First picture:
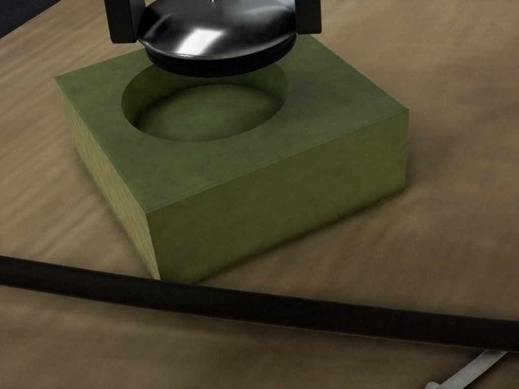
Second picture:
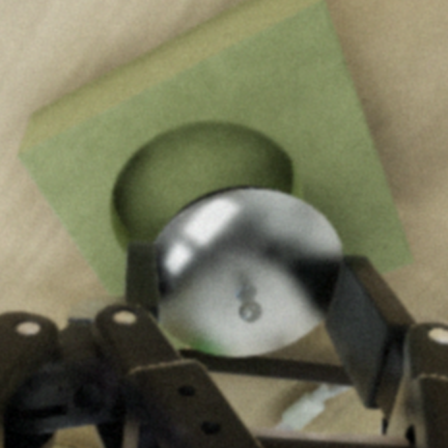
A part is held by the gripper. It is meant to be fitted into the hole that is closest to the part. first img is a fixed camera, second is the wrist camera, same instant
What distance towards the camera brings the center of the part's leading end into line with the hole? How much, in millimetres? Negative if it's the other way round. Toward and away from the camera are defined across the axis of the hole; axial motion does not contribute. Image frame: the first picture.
-5
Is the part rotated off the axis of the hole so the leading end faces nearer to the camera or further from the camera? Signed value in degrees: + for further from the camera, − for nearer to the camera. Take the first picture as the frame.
-2
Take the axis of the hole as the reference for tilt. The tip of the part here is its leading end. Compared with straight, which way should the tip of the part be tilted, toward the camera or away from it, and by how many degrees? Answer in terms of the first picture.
Away from the camera, 2°
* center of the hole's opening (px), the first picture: (205, 91)
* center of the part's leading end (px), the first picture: (221, 41)
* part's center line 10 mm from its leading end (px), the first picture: (217, 10)
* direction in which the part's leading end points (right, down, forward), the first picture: [0.07, 0.79, 0.61]
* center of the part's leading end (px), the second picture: (238, 263)
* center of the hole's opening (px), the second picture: (205, 211)
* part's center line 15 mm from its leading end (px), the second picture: (246, 295)
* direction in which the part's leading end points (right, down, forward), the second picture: [0.05, -0.53, 0.85]
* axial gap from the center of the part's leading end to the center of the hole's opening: 20 mm
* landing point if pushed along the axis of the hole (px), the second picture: (230, 224)
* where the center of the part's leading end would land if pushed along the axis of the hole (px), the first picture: (227, 97)
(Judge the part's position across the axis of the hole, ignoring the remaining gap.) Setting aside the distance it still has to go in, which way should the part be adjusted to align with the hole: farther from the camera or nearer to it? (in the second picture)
Nearer
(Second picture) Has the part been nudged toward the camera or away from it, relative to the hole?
Away from it
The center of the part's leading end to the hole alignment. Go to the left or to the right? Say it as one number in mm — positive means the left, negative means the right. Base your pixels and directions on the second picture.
6
